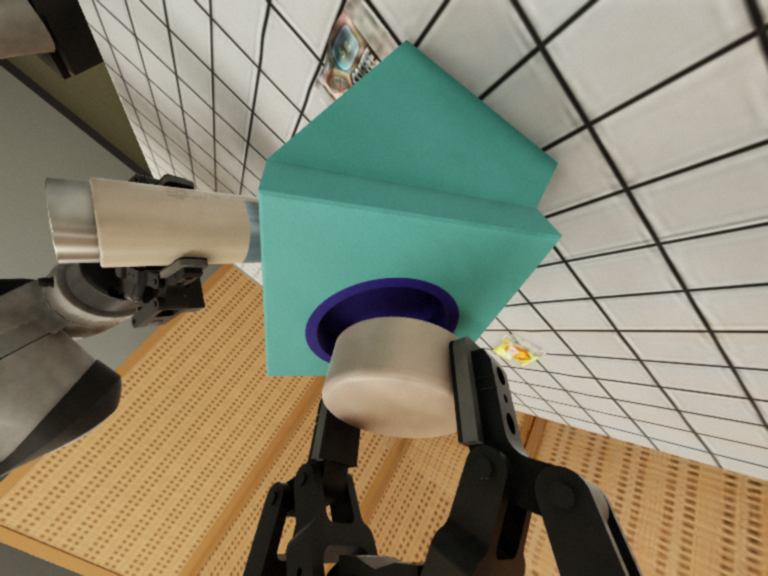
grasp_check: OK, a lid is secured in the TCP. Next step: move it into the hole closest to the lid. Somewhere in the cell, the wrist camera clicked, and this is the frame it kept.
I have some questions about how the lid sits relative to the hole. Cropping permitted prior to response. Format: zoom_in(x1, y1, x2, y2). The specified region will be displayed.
zoom_in(290, 250, 540, 500)
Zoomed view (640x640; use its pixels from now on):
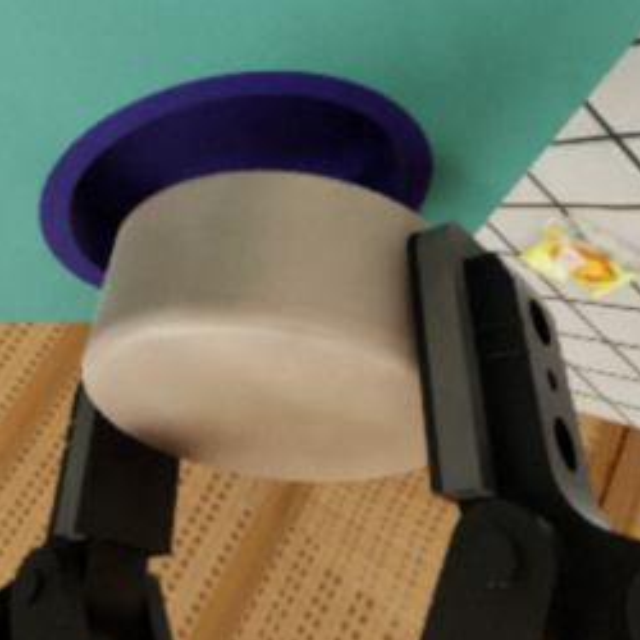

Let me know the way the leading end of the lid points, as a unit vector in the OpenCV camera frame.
[0.12, -0.71, 0.69]

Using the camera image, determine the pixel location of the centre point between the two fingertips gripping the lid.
(280, 306)

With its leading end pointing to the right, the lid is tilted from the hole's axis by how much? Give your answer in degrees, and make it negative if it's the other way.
15

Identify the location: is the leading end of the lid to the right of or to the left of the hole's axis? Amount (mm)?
right, 5.6 mm

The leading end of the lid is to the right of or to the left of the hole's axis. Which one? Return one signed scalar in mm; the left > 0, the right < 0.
-5.6

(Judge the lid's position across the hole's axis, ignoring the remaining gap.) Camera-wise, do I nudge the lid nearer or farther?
nearer

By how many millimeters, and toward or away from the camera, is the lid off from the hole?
1.6 mm away from the camera.

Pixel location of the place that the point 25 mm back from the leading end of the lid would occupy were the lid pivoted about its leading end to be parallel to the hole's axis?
(310, 410)

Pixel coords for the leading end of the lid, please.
(283, 276)

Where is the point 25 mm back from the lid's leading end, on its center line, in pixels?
(270, 409)

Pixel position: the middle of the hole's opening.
(240, 210)

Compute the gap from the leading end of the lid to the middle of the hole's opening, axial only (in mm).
15.2 mm

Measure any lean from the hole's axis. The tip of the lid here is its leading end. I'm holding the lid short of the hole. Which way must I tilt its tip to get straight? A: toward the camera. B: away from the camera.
A

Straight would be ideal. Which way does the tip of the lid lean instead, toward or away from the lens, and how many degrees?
Away from the lens, 3°

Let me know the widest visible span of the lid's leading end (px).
345 px

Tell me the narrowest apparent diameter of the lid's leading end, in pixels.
183 px

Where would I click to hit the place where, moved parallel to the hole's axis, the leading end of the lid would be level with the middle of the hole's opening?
(269, 209)
